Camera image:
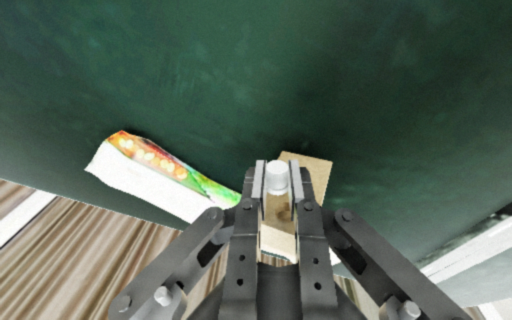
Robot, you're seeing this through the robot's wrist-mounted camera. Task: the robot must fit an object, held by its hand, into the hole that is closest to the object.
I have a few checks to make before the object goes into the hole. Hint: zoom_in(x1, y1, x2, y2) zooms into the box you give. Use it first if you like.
zoom_in(230, 160, 330, 260)
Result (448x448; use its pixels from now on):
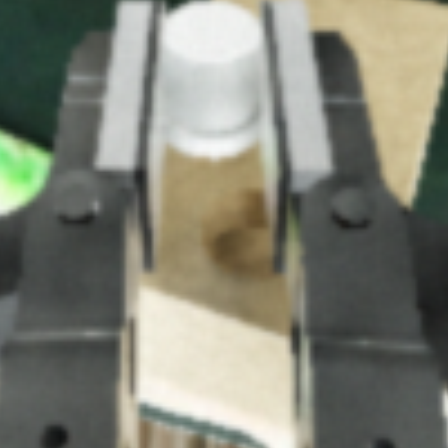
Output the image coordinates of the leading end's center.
(209, 117)
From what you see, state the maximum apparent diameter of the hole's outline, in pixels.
113
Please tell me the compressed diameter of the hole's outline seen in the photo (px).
91
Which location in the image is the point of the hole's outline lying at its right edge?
(312, 236)
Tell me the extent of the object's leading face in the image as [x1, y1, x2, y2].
[153, 78, 265, 159]
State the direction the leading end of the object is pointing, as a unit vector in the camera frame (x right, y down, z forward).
[0.05, 0.79, 0.62]
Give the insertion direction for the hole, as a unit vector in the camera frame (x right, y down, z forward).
[0.05, 0.78, 0.63]
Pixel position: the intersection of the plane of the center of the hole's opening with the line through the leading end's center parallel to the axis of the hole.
(208, 218)
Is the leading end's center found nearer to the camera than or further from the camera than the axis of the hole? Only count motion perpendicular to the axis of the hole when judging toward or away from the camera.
Further
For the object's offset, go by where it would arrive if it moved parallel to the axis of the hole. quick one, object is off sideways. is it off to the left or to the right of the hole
to the left
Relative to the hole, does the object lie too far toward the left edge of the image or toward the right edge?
It lies too far toward the left edge.
